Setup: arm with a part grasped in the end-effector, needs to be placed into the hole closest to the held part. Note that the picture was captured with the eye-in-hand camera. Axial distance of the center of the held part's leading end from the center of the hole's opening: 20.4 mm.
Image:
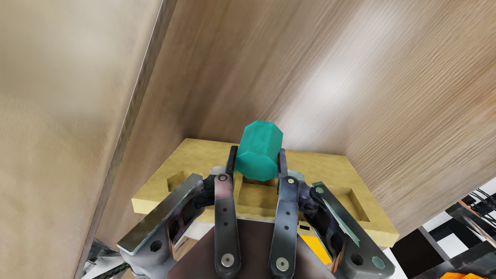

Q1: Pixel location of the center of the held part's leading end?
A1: (258, 162)
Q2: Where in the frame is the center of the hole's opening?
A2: (260, 190)
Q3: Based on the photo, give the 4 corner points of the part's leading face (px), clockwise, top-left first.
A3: (253, 146), (270, 149), (264, 182), (245, 178)
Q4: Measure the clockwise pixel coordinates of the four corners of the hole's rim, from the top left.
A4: (243, 174), (280, 179), (282, 210), (236, 204)
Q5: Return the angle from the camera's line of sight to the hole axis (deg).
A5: 50°
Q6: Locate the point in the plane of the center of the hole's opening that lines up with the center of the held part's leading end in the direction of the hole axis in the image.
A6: (256, 179)
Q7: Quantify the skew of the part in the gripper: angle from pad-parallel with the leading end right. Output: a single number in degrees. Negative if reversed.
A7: -1
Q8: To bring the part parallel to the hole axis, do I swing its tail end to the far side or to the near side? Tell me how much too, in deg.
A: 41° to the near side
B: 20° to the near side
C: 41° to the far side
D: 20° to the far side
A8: D
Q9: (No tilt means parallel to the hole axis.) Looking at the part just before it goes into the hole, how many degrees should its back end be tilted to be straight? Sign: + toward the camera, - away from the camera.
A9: -20°
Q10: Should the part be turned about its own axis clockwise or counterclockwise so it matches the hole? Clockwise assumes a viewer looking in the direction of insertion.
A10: Counterclockwise
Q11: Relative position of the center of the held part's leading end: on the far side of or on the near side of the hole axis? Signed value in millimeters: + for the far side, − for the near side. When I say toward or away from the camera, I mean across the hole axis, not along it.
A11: 16.9
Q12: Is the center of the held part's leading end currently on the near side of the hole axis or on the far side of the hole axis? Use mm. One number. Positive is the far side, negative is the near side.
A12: 16.9
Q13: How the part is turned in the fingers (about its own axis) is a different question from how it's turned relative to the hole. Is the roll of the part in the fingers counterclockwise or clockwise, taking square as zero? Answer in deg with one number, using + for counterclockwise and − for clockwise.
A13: -8
